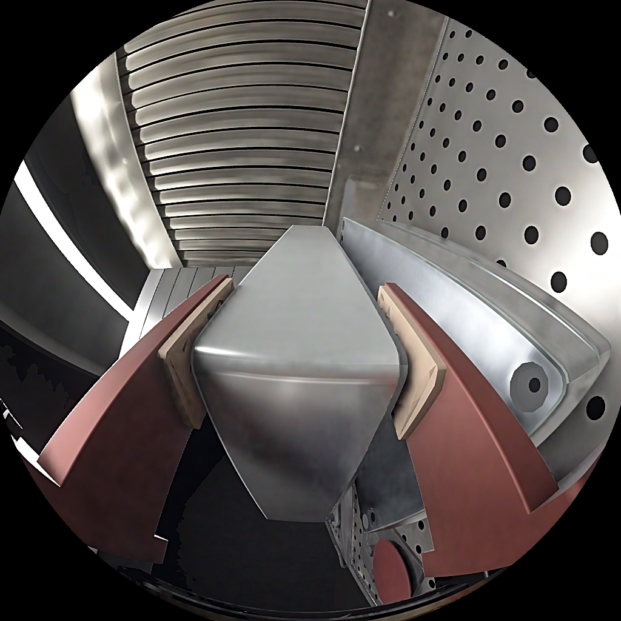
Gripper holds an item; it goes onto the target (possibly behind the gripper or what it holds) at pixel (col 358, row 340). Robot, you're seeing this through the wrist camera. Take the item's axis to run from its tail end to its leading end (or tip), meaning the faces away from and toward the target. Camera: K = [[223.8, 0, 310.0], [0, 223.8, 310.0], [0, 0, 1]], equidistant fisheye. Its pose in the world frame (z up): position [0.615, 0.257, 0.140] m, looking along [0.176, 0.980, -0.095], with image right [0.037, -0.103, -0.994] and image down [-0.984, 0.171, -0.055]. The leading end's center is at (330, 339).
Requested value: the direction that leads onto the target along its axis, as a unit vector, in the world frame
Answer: [0.00, 0.00, -1.00]
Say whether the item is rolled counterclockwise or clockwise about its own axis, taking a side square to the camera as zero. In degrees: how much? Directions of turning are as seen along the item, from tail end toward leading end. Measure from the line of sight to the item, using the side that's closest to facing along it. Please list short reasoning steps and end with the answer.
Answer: Across its leading end, its midline runs from (322, 400) to (339, 244)
Square to the camera, that would run from (325, 428) to (332, 250)
So it's rolled about 34° clockwise
=> clockwise, 34°
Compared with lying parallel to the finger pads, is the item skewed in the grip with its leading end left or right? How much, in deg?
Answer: right, 90°
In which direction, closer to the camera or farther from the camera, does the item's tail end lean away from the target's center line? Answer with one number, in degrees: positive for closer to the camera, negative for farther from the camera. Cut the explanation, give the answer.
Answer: -5
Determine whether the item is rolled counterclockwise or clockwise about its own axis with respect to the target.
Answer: counterclockwise
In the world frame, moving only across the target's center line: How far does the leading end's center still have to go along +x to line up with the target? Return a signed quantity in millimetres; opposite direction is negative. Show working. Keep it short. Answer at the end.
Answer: Move down in the image ≈ 0.2 mm, along [-1.00, 0.05, 0.00]
Move farther from the camera ≈ -20.4 mm, along [0.05, 1.00, 0.00]
x: 0.2 × -1.0 + -20.4 × 0.05 = -1.2 mm
=> -1.2
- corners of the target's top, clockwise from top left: (342, 216), (577, 382), (363, 534), (325, 333)
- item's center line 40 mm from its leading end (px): (282, 337)
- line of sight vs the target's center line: 72°
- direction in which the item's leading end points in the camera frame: [1.00, 0.05, 0.02]
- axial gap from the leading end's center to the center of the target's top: 18.2 mm
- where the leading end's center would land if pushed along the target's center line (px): (351, 340)
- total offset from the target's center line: 20.4 mm
